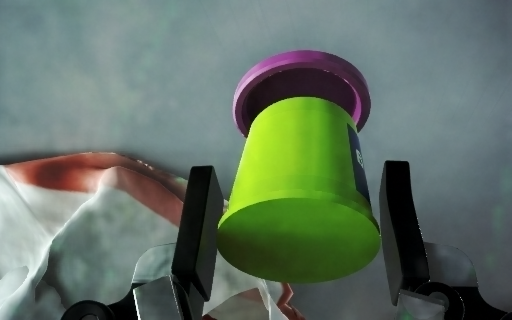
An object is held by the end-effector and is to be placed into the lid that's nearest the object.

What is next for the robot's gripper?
It's lined up and straight, so slide it straight in.
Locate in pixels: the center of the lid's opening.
[300, 113]
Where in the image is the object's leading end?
[302, 134]
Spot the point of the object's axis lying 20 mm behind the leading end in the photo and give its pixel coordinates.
[302, 176]
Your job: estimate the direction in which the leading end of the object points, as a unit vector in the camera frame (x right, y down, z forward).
[0.07, -0.73, 0.68]
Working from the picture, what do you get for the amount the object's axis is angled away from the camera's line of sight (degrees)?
43.7°
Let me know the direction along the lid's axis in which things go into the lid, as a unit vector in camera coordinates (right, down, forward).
[0.04, -0.73, 0.68]
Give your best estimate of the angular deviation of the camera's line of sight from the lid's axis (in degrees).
41.3°
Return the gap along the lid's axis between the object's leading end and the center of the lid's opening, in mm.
11 mm
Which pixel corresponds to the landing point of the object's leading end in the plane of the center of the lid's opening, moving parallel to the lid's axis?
[301, 114]
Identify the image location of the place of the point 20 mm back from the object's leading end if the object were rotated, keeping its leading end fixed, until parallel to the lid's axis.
[304, 176]
